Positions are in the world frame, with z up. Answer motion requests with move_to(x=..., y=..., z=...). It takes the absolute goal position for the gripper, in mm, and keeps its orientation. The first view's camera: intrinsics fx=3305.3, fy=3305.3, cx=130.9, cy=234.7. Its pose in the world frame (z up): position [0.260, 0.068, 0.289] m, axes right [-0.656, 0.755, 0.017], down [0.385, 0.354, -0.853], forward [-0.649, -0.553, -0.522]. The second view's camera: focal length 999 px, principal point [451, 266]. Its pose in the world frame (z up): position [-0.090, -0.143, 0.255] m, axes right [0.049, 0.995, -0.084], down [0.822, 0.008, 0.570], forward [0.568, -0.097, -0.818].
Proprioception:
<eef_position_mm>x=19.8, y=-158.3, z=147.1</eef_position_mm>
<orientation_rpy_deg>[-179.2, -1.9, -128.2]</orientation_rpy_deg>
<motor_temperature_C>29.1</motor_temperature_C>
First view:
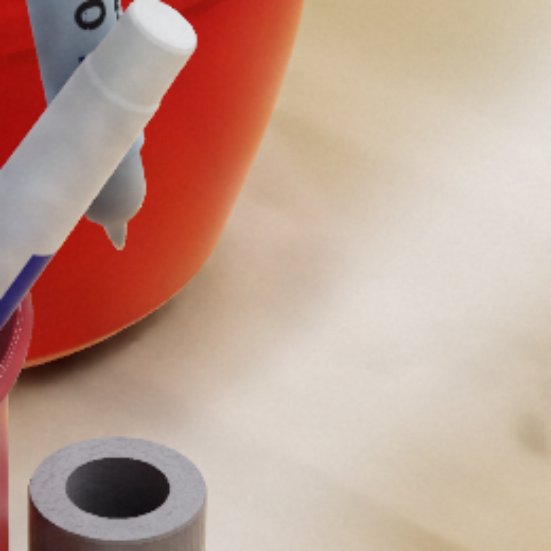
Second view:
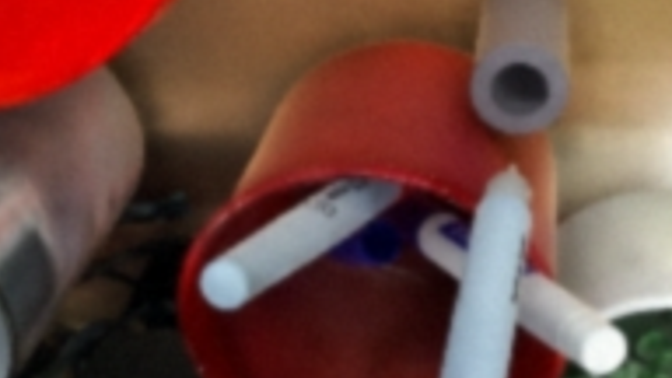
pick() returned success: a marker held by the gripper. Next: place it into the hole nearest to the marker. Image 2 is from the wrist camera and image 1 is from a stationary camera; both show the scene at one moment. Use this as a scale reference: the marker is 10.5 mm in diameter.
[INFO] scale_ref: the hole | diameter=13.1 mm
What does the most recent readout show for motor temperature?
29.1 C
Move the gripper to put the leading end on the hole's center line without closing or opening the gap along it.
move_to(x=19.7, y=-158.0, z=147.1)
